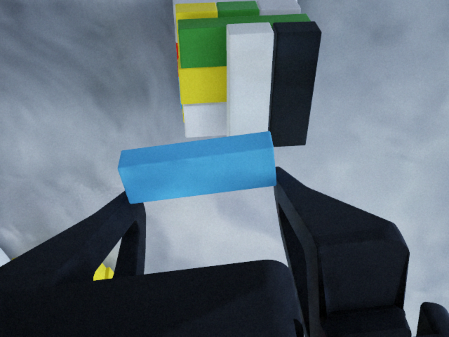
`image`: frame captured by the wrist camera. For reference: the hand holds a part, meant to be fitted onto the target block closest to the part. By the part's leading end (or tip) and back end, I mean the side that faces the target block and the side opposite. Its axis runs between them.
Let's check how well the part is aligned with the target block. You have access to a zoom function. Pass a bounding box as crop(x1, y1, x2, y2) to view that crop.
crop(80, 30, 310, 260)
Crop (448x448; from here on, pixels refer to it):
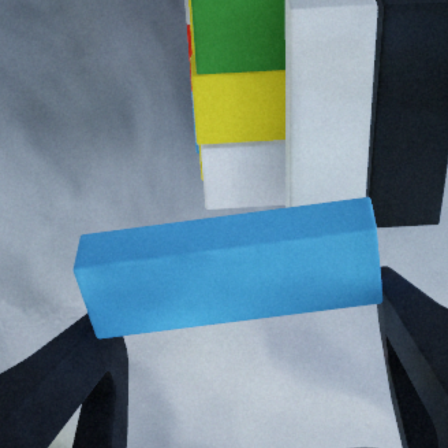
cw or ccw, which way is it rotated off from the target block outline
ccw
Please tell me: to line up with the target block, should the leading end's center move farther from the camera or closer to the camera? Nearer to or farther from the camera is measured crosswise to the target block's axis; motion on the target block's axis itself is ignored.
Closer
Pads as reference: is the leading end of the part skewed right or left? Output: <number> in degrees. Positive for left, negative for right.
0
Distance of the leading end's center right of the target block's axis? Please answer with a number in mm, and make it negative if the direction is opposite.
-4.4
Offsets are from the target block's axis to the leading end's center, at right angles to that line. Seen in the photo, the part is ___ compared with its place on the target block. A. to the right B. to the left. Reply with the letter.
B
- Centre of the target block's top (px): (239, 109)
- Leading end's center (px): (231, 251)
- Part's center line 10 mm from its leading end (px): (231, 287)
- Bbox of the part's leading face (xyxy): [79, 194, 376, 303]
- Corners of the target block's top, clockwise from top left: (189, 75), (285, 69), (286, 141), (195, 147)
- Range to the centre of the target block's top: 19.4 cm
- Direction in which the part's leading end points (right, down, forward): [-0.04, -0.62, 0.78]
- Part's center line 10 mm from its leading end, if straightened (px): (234, 287)
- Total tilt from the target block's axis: 3°
